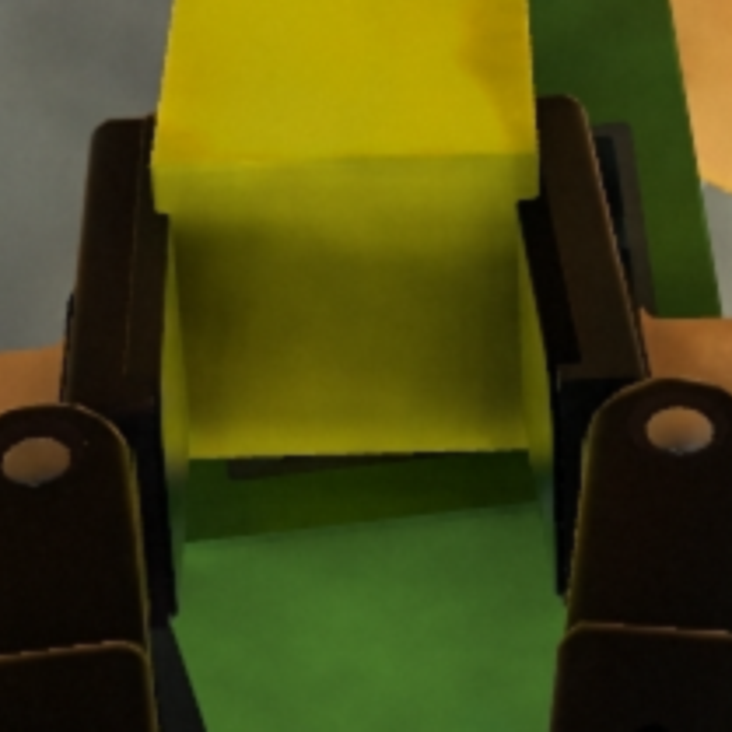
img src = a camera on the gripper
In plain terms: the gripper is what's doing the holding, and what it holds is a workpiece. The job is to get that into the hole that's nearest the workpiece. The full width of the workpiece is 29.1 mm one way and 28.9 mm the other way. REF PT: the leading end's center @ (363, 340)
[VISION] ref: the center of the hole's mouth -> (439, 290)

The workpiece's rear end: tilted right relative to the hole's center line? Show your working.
Leading end at (363, 340)
20 mm back along its center line: (352, 147)
If it were straight, that would be at (324, 172)
The difference has a component of 32.4 px right
At about 12.43 px/mm, that's 32.4 / 12.43 = 2.6 mm
Its rear end leans asin(2.6 / 20) = 7° that way, so its leading end points left
Answer: yes
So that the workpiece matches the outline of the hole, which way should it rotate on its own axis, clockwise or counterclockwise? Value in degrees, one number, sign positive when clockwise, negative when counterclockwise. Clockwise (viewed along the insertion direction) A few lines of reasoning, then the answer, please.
Across its leading end, its midline runs from (192, 345) to (535, 336)
Matched to the hole, that would run from (192, 347) to (535, 334)
So it's rolled about 1° clockwise
Answer: -1
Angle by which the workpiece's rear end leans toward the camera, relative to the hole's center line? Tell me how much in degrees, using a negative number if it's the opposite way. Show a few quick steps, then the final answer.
If it were straight, the workpiece would be seen about 43° from end-on
It's seen about 50° from end-on
Its rear end leans 50 - 43 = 7° away from the camera, so its leading end points toward the camera
Answer: -7
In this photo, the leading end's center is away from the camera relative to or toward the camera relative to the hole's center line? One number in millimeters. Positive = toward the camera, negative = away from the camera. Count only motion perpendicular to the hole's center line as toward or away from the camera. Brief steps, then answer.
Leading end at (363, 340), hole at (439, 290)
Gap along the axis ≈ 5.0 mm
Pushed straight in, it lands at (372, 379)
Its miss has a component of 72.3 px toward the camera
Scale that way ≈ 8.51 px/mm
Offset = 72.3 / 8.51 = 8.5 mm
Answer: 8.5
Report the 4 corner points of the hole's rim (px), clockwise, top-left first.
(253, 180), (613, 134), (651, 415), (246, 464)
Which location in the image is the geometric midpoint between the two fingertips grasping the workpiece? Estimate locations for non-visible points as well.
(353, 206)
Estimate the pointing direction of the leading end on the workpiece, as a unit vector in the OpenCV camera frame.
[0.04, 0.87, 0.50]
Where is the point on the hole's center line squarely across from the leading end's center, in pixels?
(432, 251)
